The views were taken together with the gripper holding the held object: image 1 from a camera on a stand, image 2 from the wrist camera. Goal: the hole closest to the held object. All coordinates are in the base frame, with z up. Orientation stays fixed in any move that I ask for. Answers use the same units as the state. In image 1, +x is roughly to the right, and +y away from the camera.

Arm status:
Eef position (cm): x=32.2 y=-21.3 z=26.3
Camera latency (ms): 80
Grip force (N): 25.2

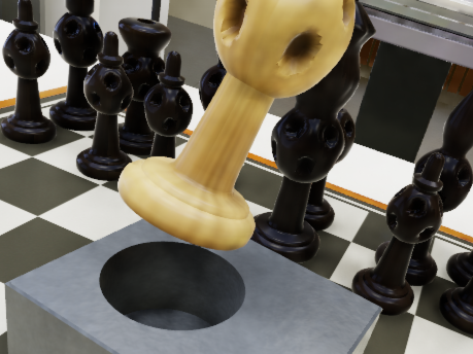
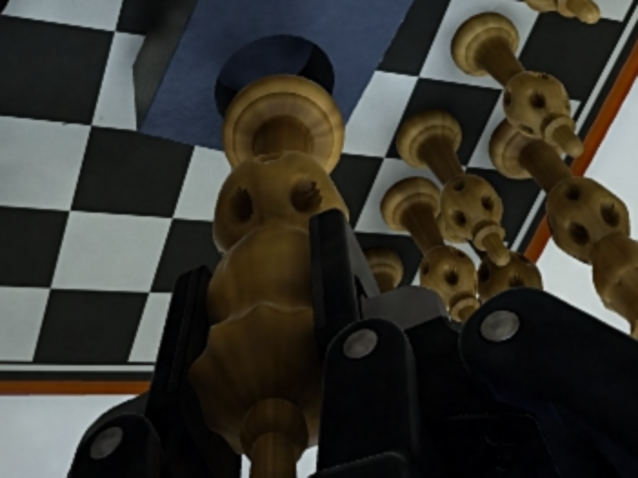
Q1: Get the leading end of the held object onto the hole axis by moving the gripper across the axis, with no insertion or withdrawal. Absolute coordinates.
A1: x=32.2 y=-21.5 z=26.3
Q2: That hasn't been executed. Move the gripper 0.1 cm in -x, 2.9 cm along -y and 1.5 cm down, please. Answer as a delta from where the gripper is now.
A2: x=-0.1 y=-2.9 z=-1.5
